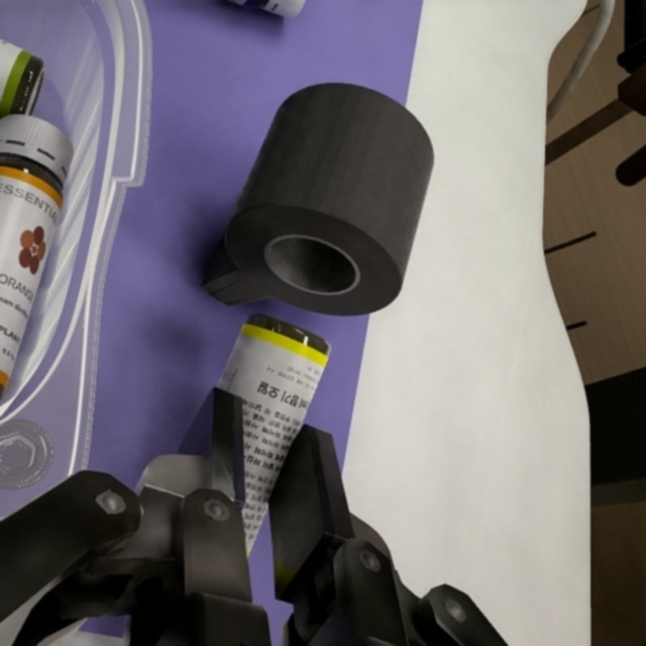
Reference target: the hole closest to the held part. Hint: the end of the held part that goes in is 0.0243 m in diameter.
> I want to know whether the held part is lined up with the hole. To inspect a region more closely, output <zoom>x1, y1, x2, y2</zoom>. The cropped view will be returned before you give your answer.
<zoom>80, 140, 460, 520</zoom>
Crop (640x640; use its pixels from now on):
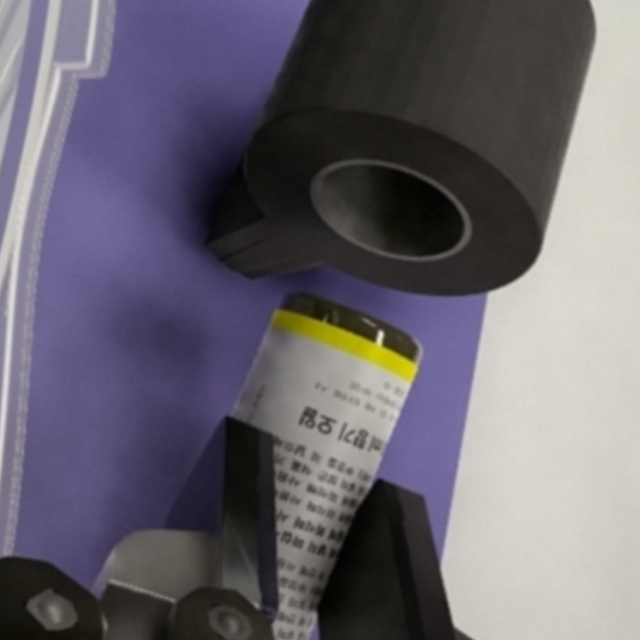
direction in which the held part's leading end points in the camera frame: [0.37, -0.92, 0.14]
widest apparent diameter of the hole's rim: 153 px
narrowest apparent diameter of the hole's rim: 82 px
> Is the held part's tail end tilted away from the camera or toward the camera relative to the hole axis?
away
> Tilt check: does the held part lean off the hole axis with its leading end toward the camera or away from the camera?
toward
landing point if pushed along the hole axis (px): [391, 212]
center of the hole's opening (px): [390, 212]
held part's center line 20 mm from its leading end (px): [307, 437]
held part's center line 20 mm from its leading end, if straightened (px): [316, 432]
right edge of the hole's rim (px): [462, 238]
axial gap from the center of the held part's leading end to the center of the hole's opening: 20.6 mm
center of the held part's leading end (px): [355, 318]
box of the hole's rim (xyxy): [316, 164, 463, 256]
